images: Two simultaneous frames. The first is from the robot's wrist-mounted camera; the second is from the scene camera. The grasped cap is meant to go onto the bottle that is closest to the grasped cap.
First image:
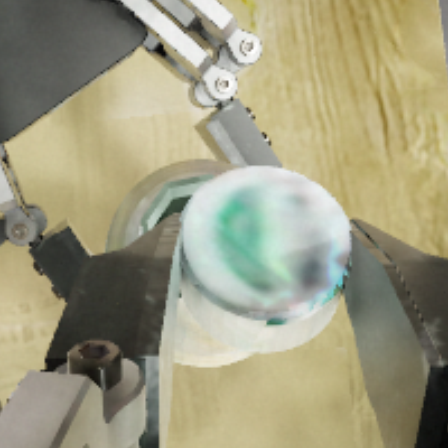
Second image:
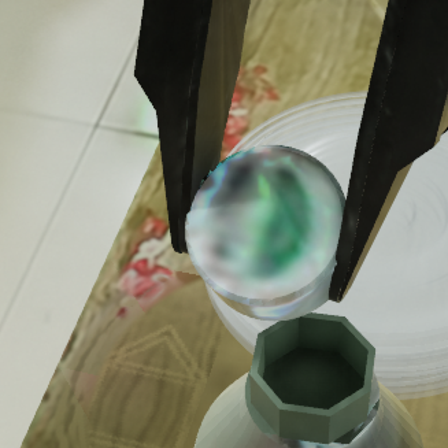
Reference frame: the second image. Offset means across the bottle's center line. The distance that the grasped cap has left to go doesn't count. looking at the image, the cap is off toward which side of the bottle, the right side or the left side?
the left side

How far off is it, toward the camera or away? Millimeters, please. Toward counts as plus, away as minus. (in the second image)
-14 mm

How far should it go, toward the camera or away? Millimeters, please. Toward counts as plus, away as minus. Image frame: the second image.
+14 mm

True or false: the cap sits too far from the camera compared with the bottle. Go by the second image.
True

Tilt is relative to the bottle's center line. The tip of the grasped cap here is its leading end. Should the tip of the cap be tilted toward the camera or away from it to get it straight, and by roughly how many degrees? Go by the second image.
Toward the camera, 22°

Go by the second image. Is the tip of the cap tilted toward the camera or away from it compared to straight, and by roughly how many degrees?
Away from the camera, 22°

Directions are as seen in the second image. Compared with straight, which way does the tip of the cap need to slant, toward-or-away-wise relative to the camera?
Toward the camera

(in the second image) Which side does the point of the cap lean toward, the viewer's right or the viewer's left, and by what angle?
The viewer's right, 9°
